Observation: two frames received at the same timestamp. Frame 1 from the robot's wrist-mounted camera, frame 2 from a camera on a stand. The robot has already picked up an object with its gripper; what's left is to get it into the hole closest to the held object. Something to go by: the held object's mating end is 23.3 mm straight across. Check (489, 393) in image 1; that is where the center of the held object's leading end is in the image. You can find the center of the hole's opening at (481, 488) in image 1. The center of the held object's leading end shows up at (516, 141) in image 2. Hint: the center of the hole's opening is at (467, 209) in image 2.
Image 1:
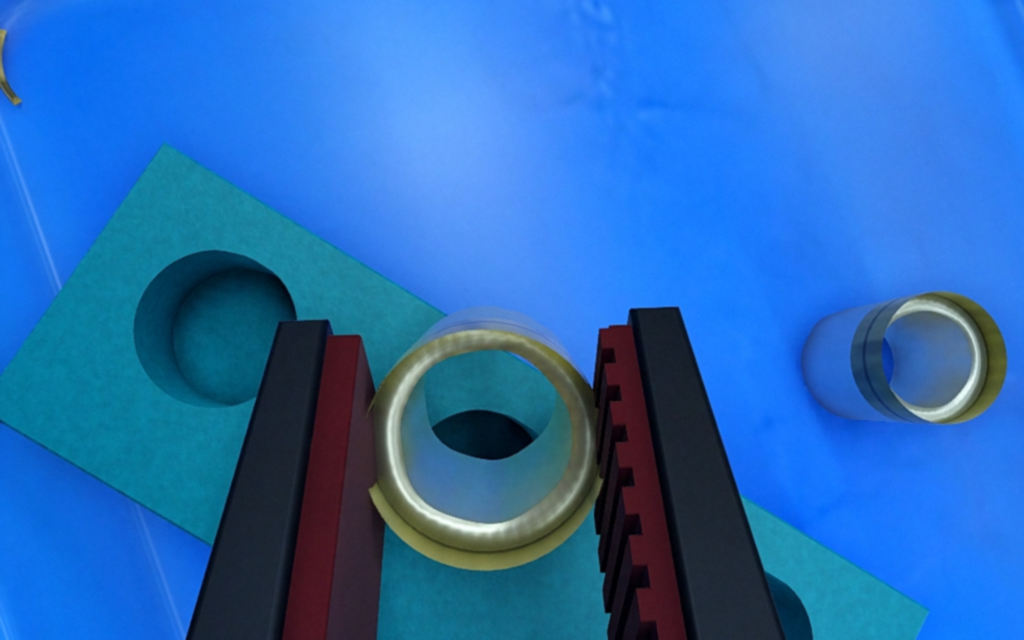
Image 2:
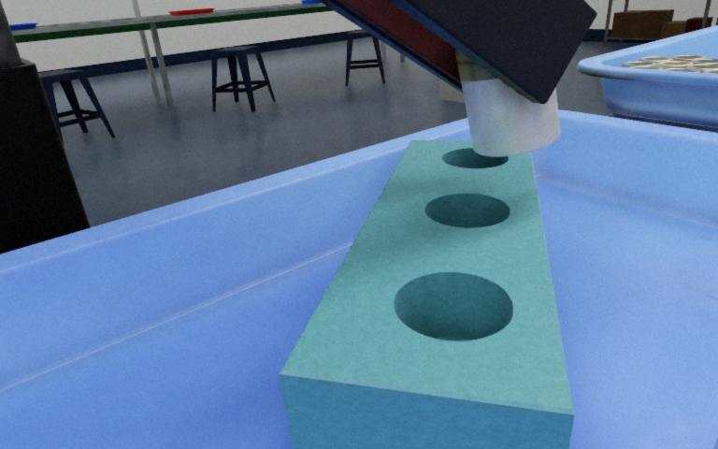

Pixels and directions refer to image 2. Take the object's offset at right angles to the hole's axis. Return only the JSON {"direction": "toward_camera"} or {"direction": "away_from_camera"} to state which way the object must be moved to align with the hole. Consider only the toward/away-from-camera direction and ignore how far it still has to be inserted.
{"direction": "toward_camera"}
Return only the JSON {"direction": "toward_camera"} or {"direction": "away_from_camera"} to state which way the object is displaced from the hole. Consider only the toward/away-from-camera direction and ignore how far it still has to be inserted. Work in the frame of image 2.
{"direction": "away_from_camera"}
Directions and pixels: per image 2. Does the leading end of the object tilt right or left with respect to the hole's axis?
Right
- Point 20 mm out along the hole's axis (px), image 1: (490, 507)
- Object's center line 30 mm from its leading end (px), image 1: (484, 451)
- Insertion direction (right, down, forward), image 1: [-0.10, 0.09, 0.99]
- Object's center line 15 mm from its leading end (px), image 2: (508, 87)
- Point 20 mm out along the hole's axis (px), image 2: (469, 141)
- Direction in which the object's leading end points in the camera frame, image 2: [0.26, 0.88, 0.39]
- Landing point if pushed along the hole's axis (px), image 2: (511, 200)
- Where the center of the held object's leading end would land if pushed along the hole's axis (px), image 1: (481, 393)
